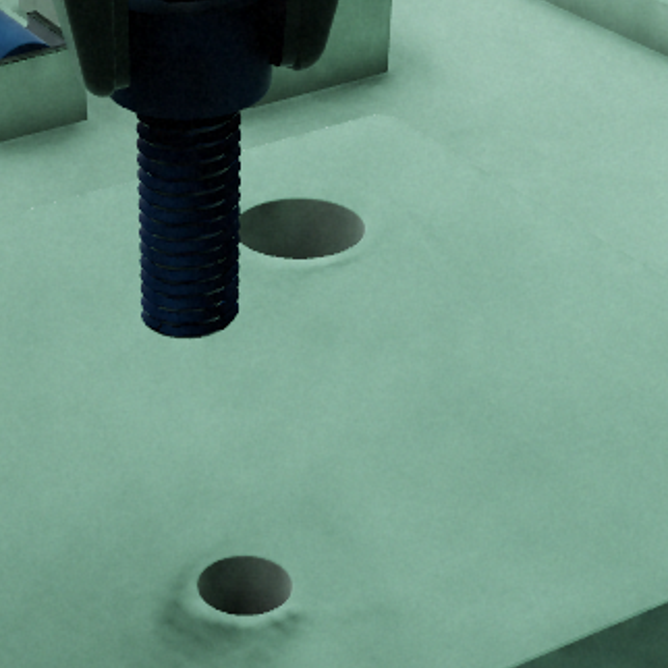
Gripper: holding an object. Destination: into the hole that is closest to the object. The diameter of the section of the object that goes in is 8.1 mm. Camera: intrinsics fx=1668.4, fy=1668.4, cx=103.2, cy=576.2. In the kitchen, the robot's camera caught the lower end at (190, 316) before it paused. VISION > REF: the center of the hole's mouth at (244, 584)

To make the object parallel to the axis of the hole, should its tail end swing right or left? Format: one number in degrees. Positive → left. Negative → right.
0
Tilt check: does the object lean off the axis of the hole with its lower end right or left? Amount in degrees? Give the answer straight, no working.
0°
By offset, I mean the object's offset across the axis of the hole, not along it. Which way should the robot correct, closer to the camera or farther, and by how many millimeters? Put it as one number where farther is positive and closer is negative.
+1.6 mm
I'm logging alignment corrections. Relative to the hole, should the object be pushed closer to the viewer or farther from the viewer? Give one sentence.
It should be pushed farther from the viewer.
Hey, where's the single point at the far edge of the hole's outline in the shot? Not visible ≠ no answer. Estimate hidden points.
(244, 555)
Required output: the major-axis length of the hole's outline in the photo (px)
93
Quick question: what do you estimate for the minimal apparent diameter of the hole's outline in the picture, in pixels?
58
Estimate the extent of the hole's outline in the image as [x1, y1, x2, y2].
[198, 555, 291, 614]
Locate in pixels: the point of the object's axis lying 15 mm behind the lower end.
(188, 148)
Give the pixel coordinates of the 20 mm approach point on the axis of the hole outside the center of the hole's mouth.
(246, 408)
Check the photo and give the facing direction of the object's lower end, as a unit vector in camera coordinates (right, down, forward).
[0.04, 0.77, 0.63]
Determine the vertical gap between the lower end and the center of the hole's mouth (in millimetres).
30.2
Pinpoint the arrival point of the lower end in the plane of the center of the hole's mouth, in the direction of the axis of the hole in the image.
(194, 594)
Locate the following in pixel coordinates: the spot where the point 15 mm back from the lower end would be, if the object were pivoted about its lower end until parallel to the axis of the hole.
(187, 148)
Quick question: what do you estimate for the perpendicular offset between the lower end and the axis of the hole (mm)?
5.1
